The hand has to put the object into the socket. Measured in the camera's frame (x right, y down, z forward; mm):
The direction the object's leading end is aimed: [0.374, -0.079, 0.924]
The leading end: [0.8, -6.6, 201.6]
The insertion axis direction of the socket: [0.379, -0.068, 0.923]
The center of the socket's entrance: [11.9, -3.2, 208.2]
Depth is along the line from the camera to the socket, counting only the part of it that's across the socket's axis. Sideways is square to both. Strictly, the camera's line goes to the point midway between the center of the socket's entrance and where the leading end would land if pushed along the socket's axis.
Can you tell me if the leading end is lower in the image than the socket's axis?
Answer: no
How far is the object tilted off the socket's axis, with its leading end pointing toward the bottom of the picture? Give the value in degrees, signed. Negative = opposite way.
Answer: -1
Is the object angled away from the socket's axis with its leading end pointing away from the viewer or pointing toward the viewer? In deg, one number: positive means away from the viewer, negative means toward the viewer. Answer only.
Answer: 0
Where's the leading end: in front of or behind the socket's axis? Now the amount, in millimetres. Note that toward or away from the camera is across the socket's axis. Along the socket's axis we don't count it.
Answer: 7.3 mm behind
